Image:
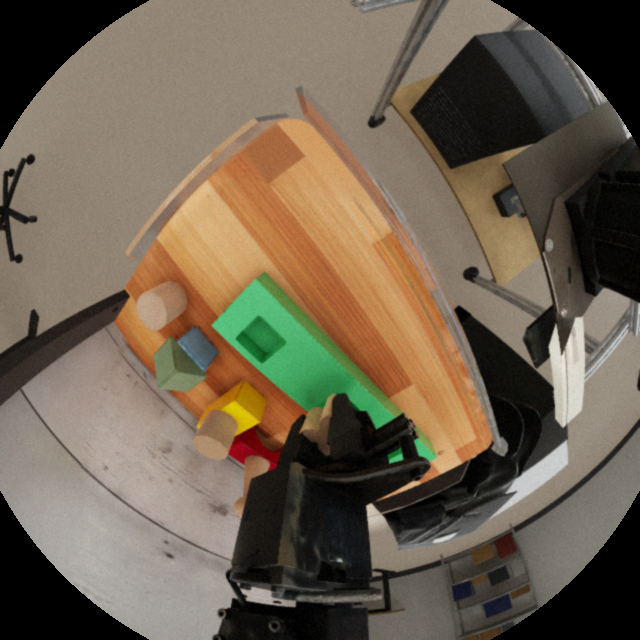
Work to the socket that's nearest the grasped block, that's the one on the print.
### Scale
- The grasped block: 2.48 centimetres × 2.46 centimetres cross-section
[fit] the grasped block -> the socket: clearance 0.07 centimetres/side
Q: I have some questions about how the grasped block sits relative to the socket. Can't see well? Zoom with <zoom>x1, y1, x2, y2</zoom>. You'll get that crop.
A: <zoom>250, 290, 420, 460</zoom>
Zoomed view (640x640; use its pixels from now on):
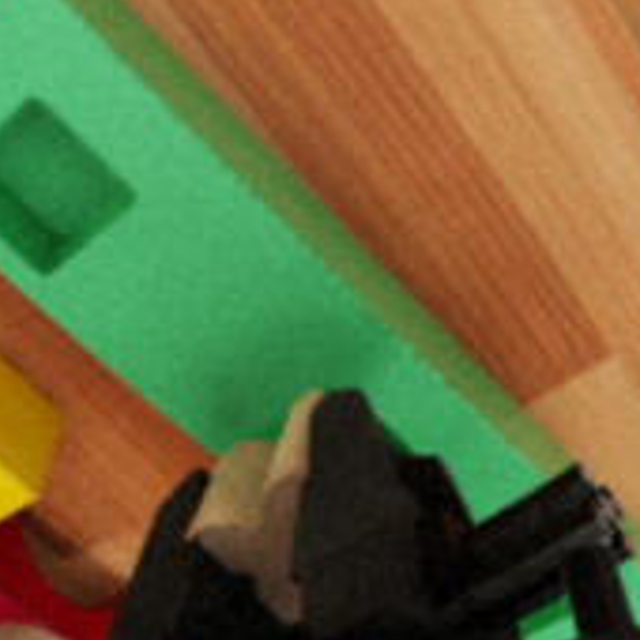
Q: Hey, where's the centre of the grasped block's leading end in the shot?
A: [312, 469]
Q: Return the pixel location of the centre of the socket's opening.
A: [327, 449]
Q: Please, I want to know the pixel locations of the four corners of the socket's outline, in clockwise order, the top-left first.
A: [236, 444], [335, 379], [417, 452], [319, 511]
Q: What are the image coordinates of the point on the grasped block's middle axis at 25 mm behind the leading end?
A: [287, 557]
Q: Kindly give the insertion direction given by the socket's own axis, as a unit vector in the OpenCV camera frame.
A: [0.03, -0.38, 0.92]
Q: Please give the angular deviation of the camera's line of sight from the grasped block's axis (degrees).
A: 35°
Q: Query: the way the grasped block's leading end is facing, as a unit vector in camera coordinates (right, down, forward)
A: [0.19, -0.21, 0.96]
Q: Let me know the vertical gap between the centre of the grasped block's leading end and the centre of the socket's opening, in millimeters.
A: 21 mm
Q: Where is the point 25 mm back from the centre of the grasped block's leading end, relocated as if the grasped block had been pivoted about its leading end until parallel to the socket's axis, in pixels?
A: [313, 577]
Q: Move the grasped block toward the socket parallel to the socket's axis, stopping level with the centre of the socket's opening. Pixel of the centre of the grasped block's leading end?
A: [311, 393]
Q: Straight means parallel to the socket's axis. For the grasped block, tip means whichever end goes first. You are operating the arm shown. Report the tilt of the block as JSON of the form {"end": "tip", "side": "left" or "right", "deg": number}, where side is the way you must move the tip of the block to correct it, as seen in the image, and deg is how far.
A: {"end": "tip", "side": "left", "deg": 9}
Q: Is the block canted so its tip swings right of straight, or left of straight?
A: Right
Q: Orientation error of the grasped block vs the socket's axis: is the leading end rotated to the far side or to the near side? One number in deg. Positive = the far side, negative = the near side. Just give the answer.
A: 10
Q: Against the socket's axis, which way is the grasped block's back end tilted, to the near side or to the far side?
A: near side
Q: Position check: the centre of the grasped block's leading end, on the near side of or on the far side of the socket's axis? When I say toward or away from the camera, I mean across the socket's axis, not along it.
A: near side
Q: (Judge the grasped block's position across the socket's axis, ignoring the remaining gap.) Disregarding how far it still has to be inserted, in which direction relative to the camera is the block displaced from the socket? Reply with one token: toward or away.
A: toward
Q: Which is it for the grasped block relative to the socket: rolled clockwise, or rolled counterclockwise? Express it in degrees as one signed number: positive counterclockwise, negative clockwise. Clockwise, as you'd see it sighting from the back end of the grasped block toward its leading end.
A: 2
